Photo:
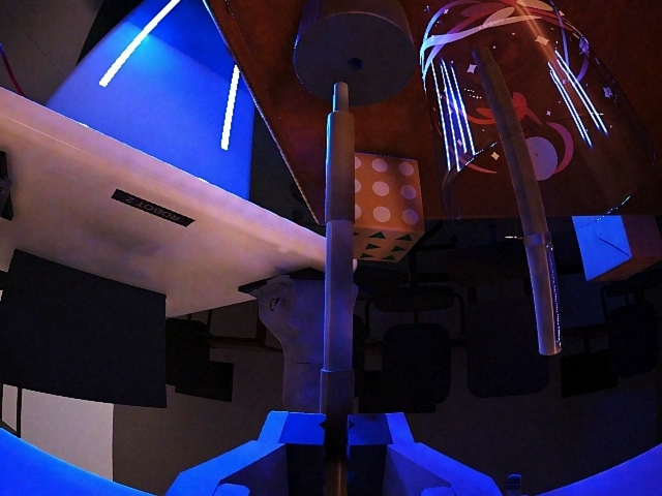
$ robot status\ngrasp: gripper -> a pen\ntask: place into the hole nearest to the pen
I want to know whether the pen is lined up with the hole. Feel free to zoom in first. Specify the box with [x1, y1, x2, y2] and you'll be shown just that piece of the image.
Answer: [270, 30, 440, 200]
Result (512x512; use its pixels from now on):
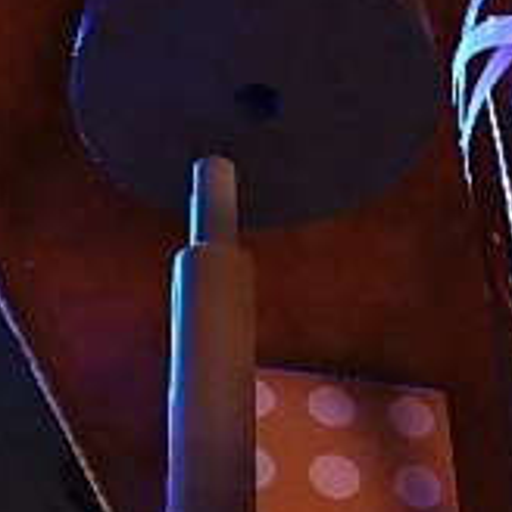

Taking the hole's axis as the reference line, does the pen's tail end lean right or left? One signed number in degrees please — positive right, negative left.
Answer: 0

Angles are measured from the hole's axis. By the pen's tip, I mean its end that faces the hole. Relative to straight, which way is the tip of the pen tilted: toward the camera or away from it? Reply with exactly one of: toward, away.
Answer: toward

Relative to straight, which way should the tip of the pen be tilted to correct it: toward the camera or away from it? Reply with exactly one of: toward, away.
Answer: away

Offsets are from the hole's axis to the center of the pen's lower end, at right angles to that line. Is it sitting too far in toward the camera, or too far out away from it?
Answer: Too far in toward the camera

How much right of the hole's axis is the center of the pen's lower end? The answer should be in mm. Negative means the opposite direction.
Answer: -5

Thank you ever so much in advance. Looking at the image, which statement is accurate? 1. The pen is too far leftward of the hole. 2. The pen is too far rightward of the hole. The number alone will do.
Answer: 1
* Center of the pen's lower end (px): [214, 167]
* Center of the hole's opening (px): [256, 103]
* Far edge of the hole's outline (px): [256, 122]
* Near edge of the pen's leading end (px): [214, 154]
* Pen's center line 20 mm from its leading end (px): [213, 305]
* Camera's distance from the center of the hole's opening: 14.0 cm
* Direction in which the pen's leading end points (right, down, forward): [0.02, -0.98, 0.22]
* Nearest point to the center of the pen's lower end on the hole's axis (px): [258, 195]
